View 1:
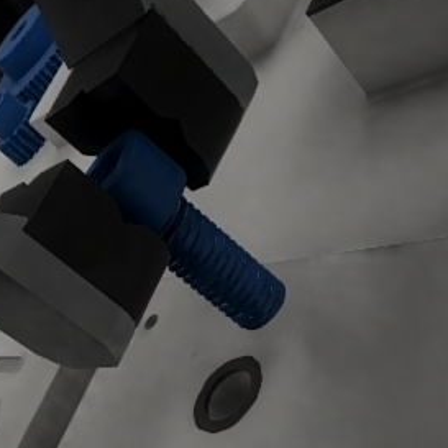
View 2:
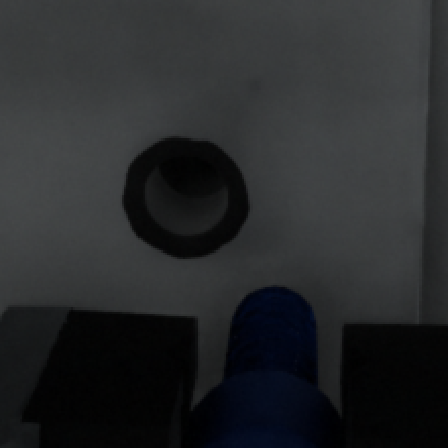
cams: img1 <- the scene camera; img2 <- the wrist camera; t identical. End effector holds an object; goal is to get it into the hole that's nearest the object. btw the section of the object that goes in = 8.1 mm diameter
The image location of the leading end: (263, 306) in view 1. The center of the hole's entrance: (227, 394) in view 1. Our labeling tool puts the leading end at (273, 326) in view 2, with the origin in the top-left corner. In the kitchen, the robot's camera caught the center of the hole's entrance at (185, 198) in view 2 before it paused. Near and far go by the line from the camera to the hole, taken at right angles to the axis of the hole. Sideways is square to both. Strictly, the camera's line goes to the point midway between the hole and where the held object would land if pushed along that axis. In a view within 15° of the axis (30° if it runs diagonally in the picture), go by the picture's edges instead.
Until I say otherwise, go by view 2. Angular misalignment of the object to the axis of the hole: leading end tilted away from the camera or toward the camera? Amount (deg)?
away, 5°
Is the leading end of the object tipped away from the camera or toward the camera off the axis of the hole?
away
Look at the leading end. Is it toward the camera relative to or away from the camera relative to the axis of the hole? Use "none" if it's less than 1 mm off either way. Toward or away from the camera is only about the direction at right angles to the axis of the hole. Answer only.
away
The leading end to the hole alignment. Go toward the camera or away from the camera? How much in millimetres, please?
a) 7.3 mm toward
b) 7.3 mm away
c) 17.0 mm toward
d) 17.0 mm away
a
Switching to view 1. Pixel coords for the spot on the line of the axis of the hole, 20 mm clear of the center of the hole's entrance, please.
(130, 319)
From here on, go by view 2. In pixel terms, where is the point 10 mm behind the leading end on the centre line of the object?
(270, 381)
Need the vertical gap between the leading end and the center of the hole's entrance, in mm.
7.6 mm
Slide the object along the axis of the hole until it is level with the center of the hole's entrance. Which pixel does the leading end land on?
(276, 285)
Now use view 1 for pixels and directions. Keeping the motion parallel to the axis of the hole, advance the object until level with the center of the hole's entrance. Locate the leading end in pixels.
(296, 336)
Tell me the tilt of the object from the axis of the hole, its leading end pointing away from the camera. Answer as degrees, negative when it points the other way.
-5
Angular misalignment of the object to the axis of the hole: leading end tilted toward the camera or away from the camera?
toward
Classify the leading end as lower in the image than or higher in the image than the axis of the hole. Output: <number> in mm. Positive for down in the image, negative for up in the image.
-12.5
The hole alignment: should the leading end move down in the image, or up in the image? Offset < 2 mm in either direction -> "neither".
down
